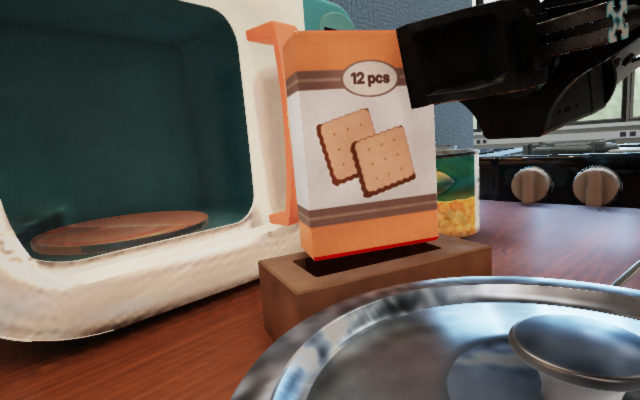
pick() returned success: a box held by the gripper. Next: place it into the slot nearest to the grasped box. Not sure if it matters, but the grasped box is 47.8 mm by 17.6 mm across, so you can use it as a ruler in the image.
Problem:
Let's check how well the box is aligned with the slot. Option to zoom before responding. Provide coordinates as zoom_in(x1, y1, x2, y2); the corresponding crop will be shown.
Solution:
zoom_in(220, 0, 550, 330)
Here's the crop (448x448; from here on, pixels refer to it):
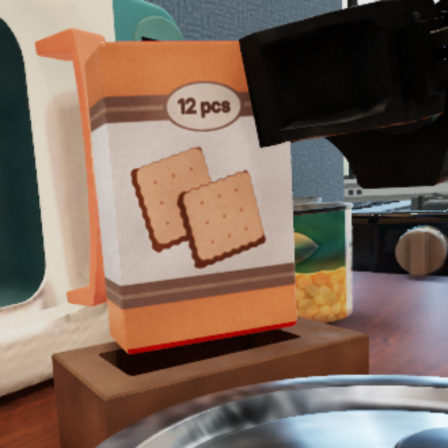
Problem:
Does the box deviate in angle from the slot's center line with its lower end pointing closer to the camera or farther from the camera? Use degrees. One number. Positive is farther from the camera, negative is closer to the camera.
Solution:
+1
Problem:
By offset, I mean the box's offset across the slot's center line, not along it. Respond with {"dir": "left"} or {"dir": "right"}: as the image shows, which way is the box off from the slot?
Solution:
{"dir": "right"}
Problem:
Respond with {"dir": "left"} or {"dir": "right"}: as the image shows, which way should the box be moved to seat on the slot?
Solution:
{"dir": "left"}
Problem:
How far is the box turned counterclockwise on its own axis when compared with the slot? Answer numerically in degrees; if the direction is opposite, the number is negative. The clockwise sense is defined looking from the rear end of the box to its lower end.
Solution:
-9
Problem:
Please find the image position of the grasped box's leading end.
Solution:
(203, 333)
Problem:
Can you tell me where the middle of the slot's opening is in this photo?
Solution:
(200, 345)
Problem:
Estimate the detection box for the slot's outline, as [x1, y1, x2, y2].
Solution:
[96, 321, 303, 376]
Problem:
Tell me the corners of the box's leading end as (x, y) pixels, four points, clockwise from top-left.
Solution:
(109, 339), (264, 313), (299, 326), (126, 356)
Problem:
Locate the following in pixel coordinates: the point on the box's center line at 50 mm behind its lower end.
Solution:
(190, 143)
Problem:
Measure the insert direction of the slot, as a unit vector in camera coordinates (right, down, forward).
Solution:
[0.07, 0.99, 0.15]
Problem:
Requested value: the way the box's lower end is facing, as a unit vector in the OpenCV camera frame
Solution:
[0.08, 0.98, 0.16]
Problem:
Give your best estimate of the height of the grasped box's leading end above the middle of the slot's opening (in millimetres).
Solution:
3 mm
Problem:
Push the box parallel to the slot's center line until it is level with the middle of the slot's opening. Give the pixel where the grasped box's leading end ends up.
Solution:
(203, 343)
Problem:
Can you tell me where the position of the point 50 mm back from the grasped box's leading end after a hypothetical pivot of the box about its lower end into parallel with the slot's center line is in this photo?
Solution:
(193, 143)
